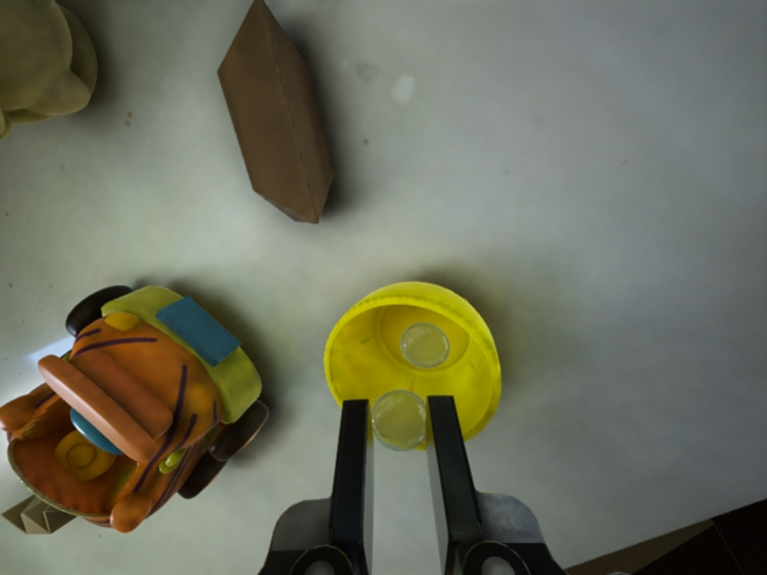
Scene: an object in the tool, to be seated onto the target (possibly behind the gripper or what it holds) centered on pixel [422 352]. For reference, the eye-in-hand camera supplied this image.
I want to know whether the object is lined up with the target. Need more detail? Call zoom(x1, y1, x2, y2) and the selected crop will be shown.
zoom(310, 310, 480, 480)
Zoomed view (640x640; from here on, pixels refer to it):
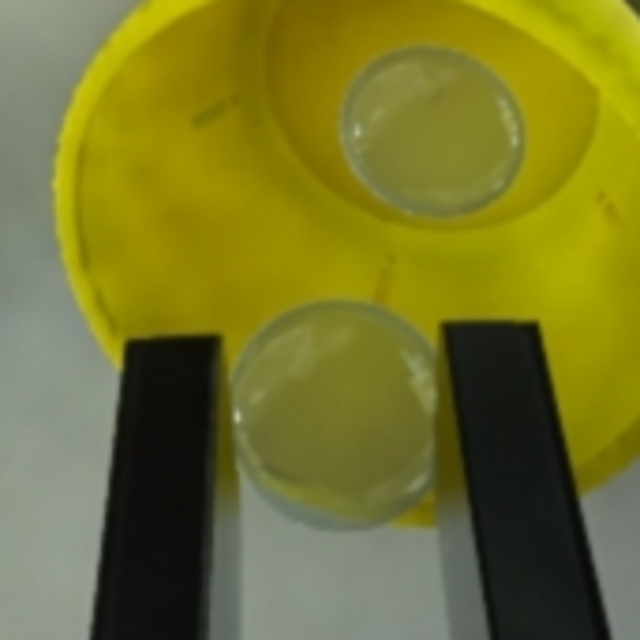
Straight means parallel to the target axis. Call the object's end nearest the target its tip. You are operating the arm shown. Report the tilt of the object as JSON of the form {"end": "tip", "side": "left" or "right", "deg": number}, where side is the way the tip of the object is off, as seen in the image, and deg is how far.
{"end": "tip", "side": "left", "deg": 12}
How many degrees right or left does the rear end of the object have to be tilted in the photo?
12° left.
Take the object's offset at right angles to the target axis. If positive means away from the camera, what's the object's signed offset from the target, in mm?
+3.6 mm
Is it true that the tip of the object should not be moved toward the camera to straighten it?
No
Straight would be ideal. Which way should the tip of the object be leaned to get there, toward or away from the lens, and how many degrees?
Toward the lens, 9°
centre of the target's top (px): [423, 157]
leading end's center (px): [340, 396]
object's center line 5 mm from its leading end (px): [342, 435]
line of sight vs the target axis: 32°
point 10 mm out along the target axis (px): [406, 210]
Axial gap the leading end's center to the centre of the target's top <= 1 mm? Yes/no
no
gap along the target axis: 32.9 mm
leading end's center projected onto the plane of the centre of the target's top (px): [409, 183]
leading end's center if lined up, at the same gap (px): [357, 366]
